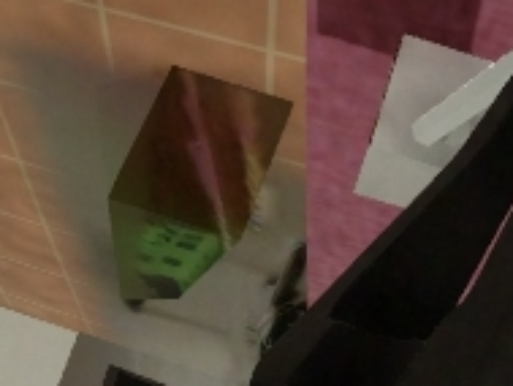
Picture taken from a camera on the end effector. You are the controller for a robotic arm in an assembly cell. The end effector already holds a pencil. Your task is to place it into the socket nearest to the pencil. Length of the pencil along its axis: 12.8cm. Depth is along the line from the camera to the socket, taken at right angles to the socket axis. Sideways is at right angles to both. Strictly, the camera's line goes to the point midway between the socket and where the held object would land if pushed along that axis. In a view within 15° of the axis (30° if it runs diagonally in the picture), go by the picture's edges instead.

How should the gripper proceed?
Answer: Tilt the pencil's rear end 16° left and 9° to the near side, pivoting on its leading end. Shift the pencil 0.0035 m right and 0.0075 m to the far side. Then push it straight in.

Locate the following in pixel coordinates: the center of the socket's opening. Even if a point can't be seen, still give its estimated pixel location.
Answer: [448, 122]

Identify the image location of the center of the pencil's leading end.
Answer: [424, 131]

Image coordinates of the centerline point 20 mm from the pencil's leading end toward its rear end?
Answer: [476, 95]

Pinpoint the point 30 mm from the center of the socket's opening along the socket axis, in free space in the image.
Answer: [479, 63]

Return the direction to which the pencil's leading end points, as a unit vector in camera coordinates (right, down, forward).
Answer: [-0.51, 0.31, 0.80]

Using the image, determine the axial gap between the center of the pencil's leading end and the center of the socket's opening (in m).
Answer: 0.0077 m

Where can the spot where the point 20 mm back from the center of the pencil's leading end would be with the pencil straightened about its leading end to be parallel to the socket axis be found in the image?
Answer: [443, 92]

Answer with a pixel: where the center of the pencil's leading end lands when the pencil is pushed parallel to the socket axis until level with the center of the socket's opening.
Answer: [418, 144]

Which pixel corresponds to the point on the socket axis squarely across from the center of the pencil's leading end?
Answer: [455, 109]
